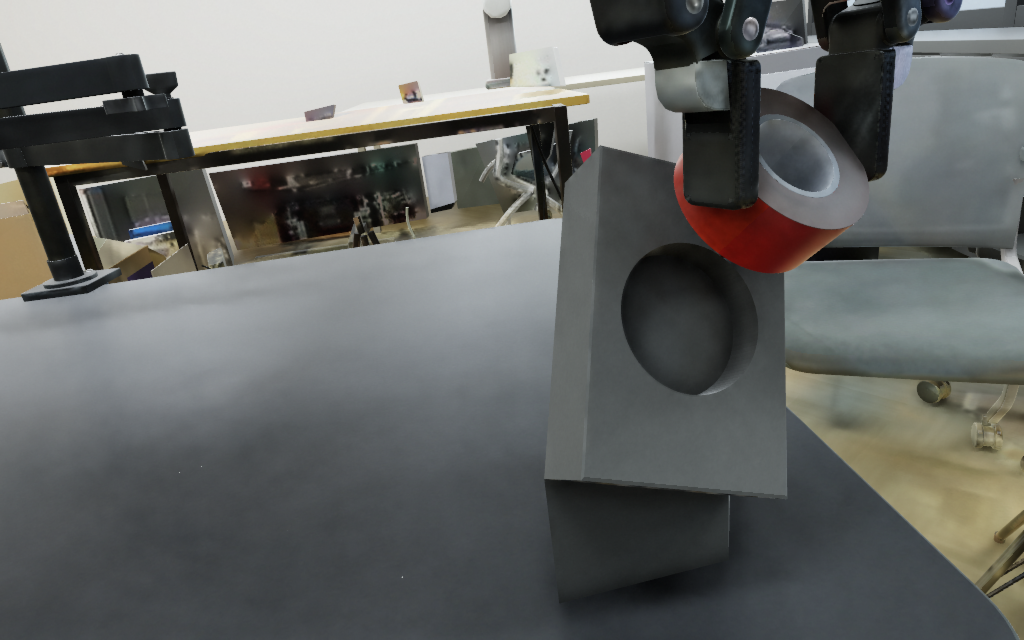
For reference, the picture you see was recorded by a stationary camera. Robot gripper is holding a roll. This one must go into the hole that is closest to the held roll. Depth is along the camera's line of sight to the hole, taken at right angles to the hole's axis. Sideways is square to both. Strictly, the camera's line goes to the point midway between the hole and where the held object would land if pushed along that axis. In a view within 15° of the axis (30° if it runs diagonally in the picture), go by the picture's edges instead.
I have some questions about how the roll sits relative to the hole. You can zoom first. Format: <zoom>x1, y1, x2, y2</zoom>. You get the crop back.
<zoom>400, 0, 910, 510</zoom>
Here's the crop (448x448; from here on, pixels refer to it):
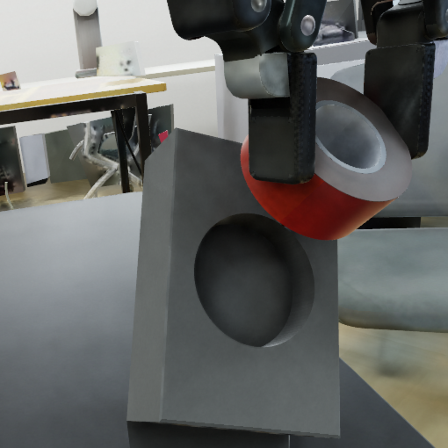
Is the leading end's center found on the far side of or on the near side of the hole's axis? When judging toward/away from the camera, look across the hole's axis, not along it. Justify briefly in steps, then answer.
Leading end at (302, 179), hole at (256, 278)
Gap along the axis ≈ 24.5 mm
Pushed straight in, it lands at (265, 201)
Its miss has a component of 42.7 px to the far side
Scale that way ≈ 2.12 px/mm
Offset = 42.7 / 2.12 = 20.1 mm
So: Far side
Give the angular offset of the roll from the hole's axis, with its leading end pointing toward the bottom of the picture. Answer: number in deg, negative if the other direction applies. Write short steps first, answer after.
Leading end at (302, 179)
20 mm back along its center line: (338, 144)
If it were straight, that would be at (339, 157)
The difference has a component of 12.7 px toward the top of the picture
At about 2.99 px/mm, that's 12.7 / 2.99 = 4.2 mm
Its rear end leans asin(4.2 / 20) = 12° that way, so its leading end points toward the bottom of the picture
So: 12
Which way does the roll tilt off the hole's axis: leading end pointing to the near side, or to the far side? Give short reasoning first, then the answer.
Leading end at (302, 179)
20 mm back along its center line: (338, 144)
If it were straight, that would be at (339, 157)
The difference has a component of 7.0 px to the far side
At about 2.31 px/mm, that's 7.0 / 2.31 = 3.0 mm
Its rear end leans asin(3.0 / 20) = 9° that way, so its leading end points to the near side
So: Near side
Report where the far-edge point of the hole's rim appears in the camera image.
(305, 253)
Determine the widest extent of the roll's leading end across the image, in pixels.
142 px
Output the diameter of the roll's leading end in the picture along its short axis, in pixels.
91 px
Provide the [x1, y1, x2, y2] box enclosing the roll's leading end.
[240, 123, 362, 240]
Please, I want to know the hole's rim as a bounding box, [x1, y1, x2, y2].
[194, 213, 314, 346]
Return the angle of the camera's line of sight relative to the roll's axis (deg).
53°
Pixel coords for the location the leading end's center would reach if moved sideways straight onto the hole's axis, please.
(294, 264)
